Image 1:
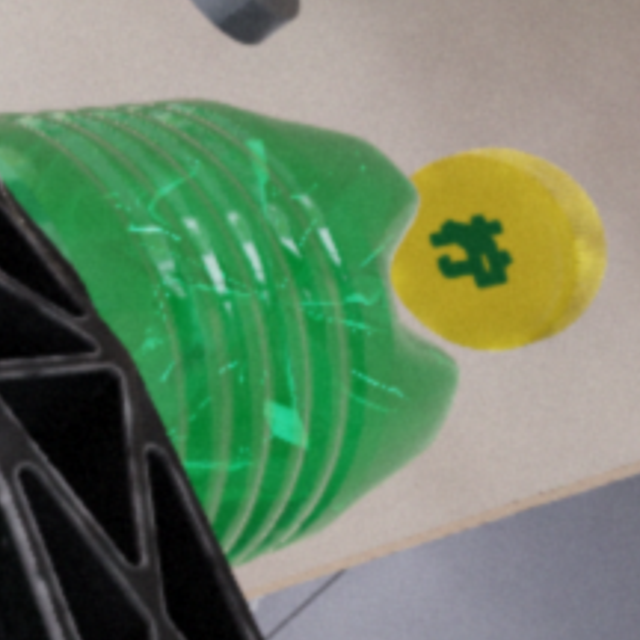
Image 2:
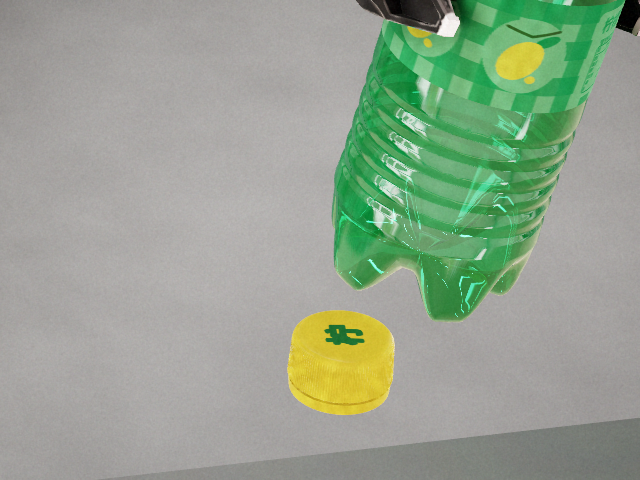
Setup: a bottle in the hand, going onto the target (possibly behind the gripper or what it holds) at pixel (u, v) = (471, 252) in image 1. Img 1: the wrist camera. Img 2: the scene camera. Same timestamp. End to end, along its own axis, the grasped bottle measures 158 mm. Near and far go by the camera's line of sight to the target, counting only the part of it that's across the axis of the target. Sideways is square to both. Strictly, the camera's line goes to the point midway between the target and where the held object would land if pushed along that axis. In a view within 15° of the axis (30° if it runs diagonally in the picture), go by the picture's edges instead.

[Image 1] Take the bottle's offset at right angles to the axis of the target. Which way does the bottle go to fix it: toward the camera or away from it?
Toward the camera, 18.0 mm.
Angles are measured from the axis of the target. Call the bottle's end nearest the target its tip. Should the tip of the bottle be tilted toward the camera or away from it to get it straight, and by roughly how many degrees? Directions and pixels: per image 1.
Away from the camera, 10°
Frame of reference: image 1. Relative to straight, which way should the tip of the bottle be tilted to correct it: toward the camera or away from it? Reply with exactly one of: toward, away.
away
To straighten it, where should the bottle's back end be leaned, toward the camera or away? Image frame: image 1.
It should be leaned toward the camera.
